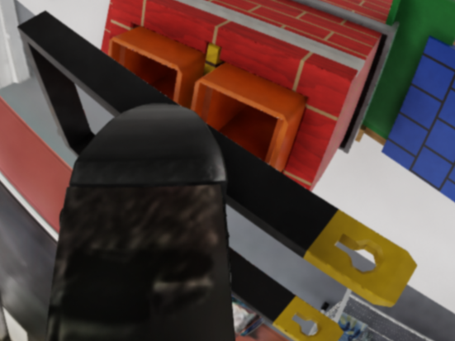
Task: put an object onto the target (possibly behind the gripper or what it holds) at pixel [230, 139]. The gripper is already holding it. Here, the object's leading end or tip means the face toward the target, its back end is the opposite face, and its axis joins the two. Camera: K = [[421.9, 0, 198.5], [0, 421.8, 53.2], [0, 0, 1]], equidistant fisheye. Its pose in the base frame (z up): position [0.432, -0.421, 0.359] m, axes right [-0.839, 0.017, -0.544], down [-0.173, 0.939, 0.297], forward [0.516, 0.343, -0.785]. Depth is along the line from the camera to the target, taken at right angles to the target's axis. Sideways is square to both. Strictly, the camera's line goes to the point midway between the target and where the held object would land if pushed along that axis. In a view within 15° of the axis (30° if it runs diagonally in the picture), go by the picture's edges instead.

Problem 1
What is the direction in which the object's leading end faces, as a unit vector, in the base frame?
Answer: [-0.21, -0.27, -0.94]

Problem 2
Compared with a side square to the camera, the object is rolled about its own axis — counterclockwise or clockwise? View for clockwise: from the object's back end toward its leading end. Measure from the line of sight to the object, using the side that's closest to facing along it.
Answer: counterclockwise

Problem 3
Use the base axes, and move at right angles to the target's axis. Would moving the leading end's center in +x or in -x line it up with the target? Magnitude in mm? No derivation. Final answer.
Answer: 0.4 mm -x

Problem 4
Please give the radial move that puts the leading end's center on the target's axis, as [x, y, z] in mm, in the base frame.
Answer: [-0.4, 0.5, 0.0]

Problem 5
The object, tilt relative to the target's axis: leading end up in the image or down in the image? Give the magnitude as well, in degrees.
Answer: 0 deg

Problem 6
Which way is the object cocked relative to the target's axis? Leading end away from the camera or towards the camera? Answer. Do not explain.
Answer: towards

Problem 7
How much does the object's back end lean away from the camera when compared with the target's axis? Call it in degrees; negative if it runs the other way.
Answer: 20

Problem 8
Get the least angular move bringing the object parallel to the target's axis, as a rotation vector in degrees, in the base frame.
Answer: [16, -12, 0]

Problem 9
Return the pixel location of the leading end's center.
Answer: [187, 175]

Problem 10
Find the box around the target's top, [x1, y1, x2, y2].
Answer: [181, 74, 291, 199]

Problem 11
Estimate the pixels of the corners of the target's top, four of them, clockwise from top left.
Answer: [195, 74], [291, 118], [263, 199], [181, 155]

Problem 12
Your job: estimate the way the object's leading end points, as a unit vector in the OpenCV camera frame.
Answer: [0.68, -0.50, 0.54]

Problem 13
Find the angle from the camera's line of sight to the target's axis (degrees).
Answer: 42

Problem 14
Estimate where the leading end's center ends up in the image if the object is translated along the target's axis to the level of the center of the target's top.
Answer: [230, 137]

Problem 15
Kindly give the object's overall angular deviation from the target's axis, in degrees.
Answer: 20
